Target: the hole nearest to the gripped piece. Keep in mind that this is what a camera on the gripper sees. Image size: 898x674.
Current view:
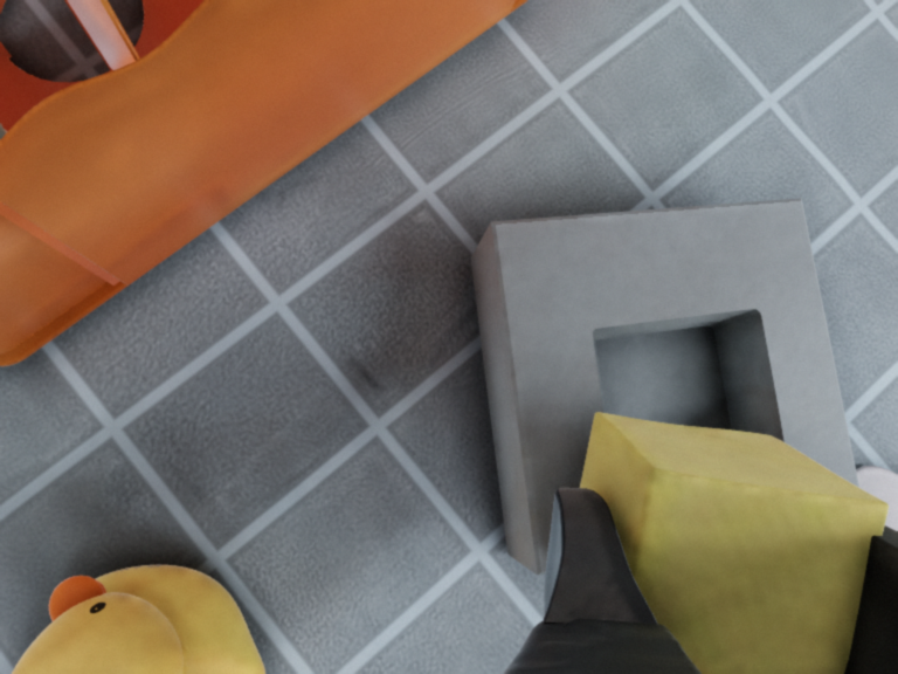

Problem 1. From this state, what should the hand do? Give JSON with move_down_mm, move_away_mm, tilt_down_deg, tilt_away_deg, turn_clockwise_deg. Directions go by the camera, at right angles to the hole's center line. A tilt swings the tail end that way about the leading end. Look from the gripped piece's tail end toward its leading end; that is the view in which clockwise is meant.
{"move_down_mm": -20.3, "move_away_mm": 12.5, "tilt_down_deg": -16, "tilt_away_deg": 6, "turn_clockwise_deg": -15}

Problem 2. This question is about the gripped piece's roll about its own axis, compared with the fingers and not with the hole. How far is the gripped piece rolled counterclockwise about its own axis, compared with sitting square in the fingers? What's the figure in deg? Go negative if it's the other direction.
-6
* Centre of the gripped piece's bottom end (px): (664, 510)
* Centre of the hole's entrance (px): (691, 408)
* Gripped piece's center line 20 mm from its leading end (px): (703, 555)
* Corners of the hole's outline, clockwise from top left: (590, 325), (760, 308), (794, 492), (618, 516)
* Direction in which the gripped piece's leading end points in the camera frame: [0.00, -0.11, 0.99]
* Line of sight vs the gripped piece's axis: 26 degrees
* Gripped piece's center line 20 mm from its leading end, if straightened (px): (717, 521)
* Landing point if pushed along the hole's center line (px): (638, 505)
